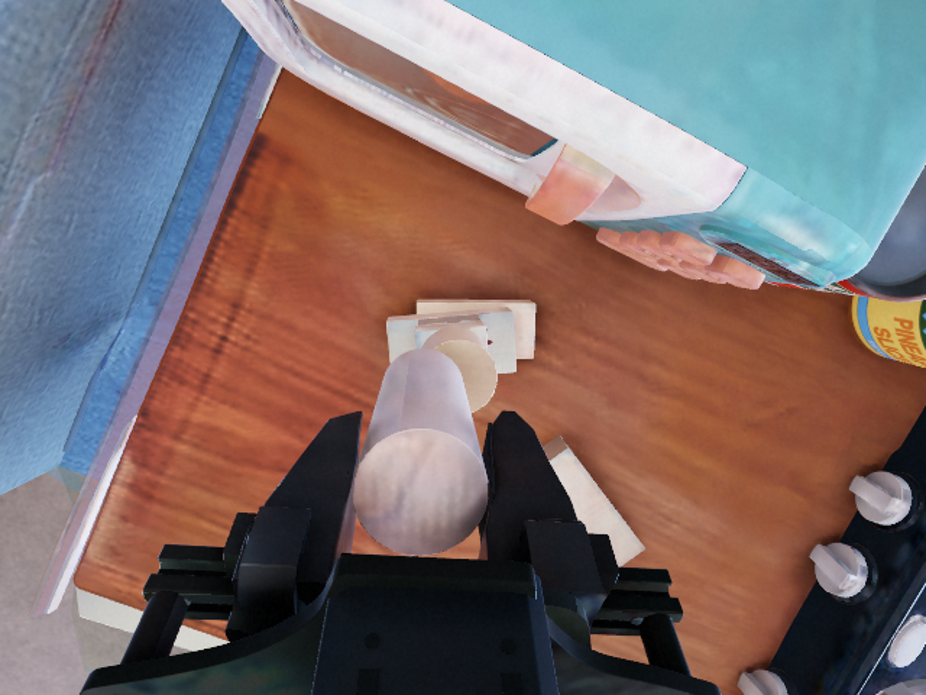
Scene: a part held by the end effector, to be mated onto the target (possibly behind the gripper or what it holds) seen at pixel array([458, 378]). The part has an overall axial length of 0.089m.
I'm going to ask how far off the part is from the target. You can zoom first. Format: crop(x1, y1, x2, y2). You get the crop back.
crop(290, 270, 590, 570)
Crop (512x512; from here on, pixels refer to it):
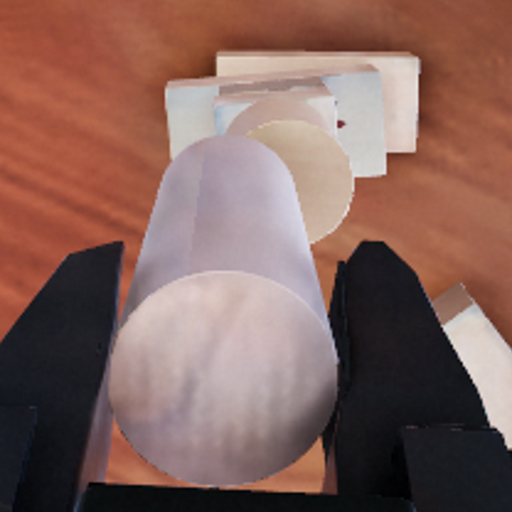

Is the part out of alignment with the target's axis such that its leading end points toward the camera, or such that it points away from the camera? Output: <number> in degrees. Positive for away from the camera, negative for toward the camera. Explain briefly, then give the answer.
If it were straight, the part would be seen about 16° from end-on
It's seen about 15° from end-on
Its back end leans 16 - 15 = 1° toward the camera, so its leading end points away from the camera
Answer: +1

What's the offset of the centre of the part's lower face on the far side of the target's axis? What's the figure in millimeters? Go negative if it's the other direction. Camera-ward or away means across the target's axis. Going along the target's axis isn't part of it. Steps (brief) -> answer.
Leading end at [227, 201], target at [287, 185]
Gap along the axis ≈ 3.5 mm
Pushed straight on, it lands at [227, 197]
Its miss has a component of 1.6 px away from the camera
Scale that way ≈ 4.37 px/mm
Offset = 1.6 / 4.37 = 0.4 mm
Answer: +0.4

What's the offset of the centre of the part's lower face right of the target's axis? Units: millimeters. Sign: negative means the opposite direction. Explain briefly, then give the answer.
Leading end at [227, 201], target at [287, 185]
Gap along the axis ≈ 3.5 mm
Pushed straight on, it lands at [227, 197]
Its miss has a component of 61.7 px left
Scale that way ≈ 4.53 px/mm
Offset = 61.7 / 4.53 = 13.6 mm
Answer: -13.6

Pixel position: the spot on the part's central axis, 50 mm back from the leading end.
[225, 279]

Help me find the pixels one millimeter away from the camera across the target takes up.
4.4

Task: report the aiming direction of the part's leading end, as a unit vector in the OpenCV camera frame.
[-0.06, -0.19, 0.98]

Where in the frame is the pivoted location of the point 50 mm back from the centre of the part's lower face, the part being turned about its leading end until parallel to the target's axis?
[231, 283]

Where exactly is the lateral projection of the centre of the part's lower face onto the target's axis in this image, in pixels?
[289, 189]
